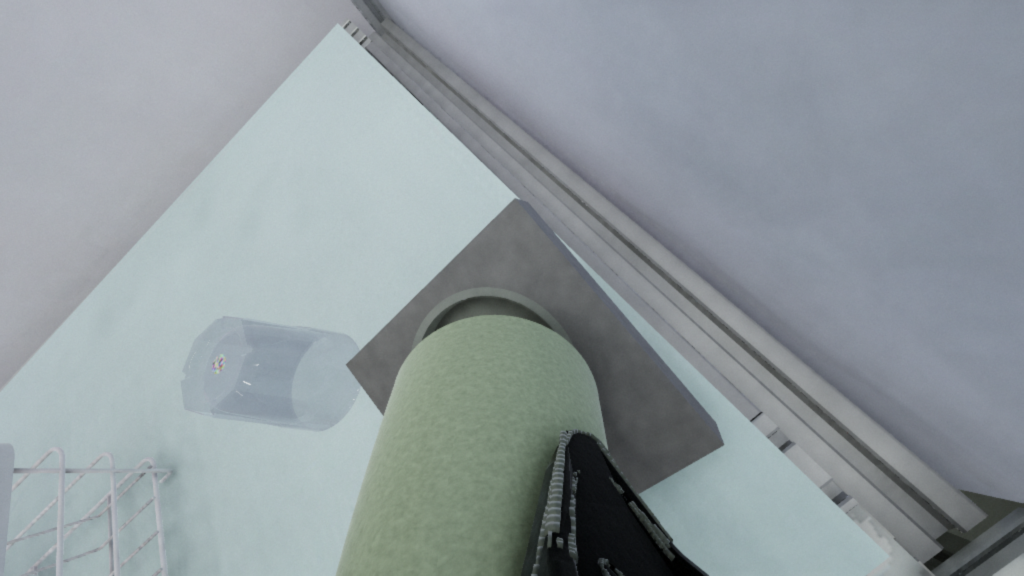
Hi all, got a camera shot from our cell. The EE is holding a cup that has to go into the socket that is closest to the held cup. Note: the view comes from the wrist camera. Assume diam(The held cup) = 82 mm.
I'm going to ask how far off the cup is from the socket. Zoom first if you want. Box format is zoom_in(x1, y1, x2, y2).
zoom_in(220, 26, 770, 576)
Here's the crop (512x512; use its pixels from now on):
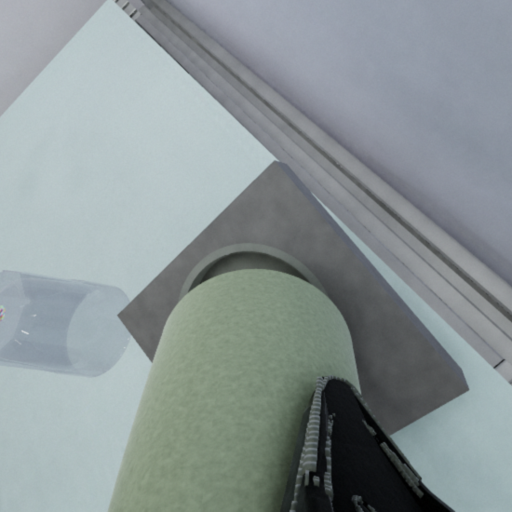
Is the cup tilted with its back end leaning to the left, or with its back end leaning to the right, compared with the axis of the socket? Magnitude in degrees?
right, 18.2°
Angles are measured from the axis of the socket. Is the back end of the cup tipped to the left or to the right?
right
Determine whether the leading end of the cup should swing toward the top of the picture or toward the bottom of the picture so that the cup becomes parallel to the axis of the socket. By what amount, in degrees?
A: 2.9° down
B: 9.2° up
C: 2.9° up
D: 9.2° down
D
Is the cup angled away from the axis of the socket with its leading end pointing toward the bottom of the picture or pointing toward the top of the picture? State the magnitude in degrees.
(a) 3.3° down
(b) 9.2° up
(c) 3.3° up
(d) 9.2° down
b
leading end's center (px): [256, 358]
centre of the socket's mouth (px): [251, 328]
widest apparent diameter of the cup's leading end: 192 px
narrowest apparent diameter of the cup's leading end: 167 px
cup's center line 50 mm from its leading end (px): [249, 455]
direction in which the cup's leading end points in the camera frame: [0.00, -0.28, 0.96]
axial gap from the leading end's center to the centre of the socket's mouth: 34.2 mm
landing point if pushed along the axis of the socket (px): [280, 331]
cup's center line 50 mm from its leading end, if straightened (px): [197, 426]
